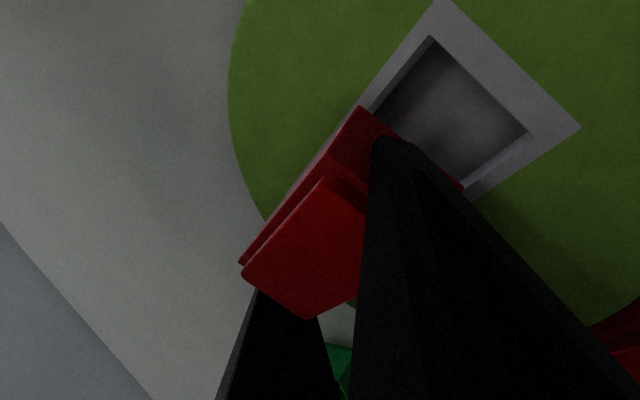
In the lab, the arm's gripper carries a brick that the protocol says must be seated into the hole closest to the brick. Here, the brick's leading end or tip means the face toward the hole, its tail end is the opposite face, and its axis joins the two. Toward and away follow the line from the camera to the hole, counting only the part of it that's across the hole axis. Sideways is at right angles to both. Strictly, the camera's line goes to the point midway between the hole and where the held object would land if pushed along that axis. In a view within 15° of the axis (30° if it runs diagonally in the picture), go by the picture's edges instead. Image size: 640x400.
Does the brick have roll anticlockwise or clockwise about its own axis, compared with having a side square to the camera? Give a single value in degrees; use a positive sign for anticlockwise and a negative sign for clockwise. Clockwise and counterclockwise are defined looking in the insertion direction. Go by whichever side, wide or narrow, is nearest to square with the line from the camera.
-13
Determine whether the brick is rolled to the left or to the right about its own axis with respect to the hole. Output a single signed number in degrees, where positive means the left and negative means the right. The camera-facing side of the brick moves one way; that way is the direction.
-1
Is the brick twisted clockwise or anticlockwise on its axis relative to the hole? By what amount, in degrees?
Clockwise, 1 degree
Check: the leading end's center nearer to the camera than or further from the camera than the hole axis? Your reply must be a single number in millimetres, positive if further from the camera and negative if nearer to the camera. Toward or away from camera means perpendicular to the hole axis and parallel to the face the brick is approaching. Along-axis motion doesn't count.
15
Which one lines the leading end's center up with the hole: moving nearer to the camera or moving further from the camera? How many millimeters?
Nearer, 15 mm
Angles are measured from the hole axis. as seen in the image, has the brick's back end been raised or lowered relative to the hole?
it's been lowered.
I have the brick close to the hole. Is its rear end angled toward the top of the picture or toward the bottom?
Bottom
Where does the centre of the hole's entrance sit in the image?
(390, 170)
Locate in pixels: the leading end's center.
(344, 207)
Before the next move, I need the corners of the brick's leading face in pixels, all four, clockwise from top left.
(358, 103), (465, 186), (335, 270), (265, 221)
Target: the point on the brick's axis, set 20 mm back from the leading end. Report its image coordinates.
(317, 259)
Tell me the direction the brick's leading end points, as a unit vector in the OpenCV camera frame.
[0.40, -0.67, 0.63]
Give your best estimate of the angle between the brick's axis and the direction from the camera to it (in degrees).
50 degrees
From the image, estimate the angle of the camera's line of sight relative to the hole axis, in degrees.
34 degrees
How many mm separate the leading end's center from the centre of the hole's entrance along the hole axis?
8 mm
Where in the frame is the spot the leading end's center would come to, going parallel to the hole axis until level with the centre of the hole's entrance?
(356, 196)
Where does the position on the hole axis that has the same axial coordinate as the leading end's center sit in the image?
(378, 182)
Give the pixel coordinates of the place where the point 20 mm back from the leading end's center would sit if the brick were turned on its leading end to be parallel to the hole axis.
(305, 243)
